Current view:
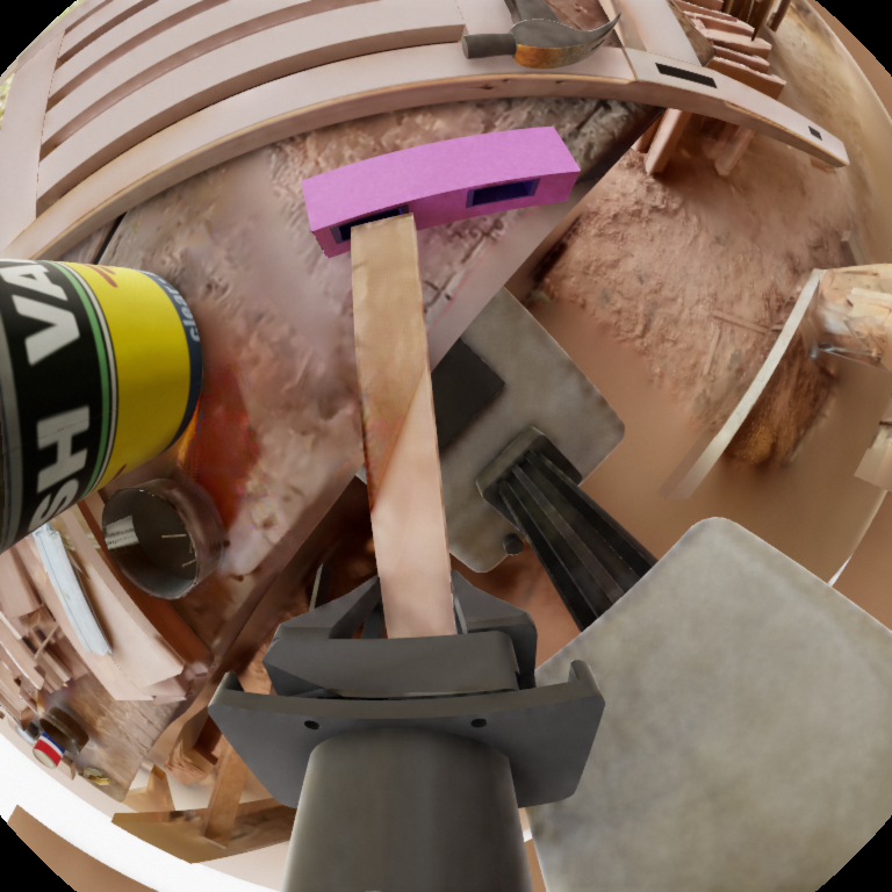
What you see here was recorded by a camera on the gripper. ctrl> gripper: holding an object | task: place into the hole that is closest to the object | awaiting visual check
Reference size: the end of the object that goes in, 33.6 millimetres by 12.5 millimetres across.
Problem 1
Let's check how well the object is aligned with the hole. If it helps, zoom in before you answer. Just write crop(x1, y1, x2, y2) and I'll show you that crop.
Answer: crop(260, 130, 600, 470)
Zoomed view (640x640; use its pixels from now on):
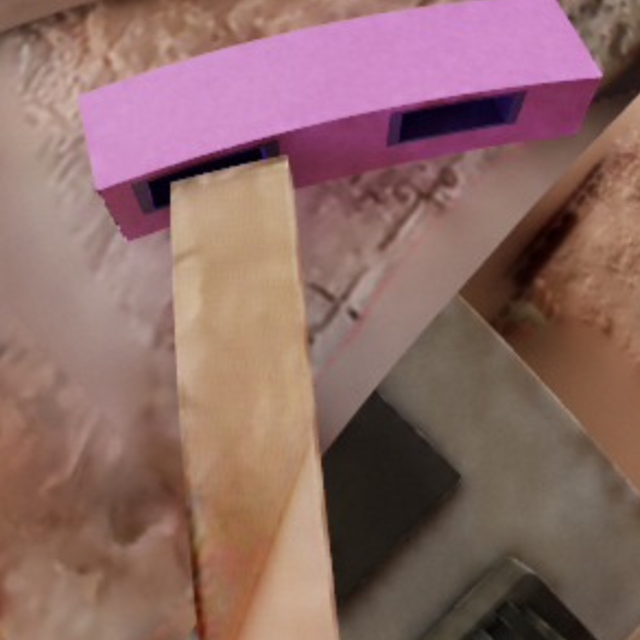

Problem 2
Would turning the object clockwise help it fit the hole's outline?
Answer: Yes.

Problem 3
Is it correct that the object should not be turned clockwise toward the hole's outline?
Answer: No

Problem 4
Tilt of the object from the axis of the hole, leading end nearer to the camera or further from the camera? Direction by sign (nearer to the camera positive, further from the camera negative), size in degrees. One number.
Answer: -1

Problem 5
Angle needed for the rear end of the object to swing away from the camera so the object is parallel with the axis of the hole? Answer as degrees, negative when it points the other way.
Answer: 1

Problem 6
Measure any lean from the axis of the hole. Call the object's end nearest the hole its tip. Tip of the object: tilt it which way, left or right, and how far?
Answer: 11° to the left

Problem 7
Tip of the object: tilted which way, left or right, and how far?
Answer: 11° to the right

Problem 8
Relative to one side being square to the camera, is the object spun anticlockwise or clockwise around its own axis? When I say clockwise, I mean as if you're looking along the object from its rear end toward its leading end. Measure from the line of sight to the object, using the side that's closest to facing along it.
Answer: anticlockwise

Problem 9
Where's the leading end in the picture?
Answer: (232, 177)

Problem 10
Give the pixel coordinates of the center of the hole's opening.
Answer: (207, 177)

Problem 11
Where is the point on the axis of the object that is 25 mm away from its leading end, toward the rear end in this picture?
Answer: (237, 250)

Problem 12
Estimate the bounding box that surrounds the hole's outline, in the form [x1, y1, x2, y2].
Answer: [142, 145, 269, 208]

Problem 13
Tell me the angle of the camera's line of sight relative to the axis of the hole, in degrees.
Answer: 54

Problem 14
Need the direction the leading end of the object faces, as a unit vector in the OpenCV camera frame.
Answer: [-0.11, -0.99, 0.05]

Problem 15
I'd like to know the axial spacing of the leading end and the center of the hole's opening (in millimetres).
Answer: 3.2

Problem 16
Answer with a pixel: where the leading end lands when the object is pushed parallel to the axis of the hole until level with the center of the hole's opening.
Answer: (229, 168)

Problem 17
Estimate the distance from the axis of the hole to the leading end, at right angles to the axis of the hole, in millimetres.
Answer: 6.6
